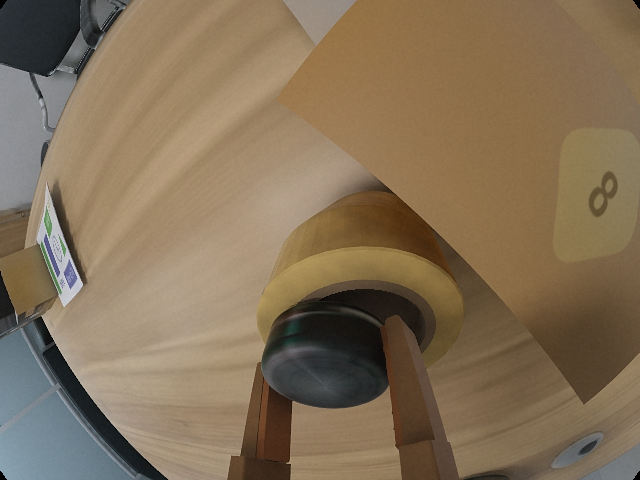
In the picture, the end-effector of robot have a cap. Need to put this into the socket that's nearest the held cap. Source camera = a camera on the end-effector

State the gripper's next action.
Shift the cap 1.04 cm to the right and 0.17 cm nearer to the camera. Then guide it straight in.
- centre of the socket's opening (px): x=361, y=337
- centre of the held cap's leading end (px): x=330, y=343
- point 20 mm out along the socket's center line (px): x=361, y=389
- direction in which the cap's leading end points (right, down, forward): [0.11, -0.50, 0.86]
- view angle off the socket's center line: 51°
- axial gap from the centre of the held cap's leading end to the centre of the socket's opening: 0.17 cm
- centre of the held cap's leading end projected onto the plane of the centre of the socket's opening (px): x=330, y=340
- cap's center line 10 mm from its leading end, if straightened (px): x=327, y=368
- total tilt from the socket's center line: 1°
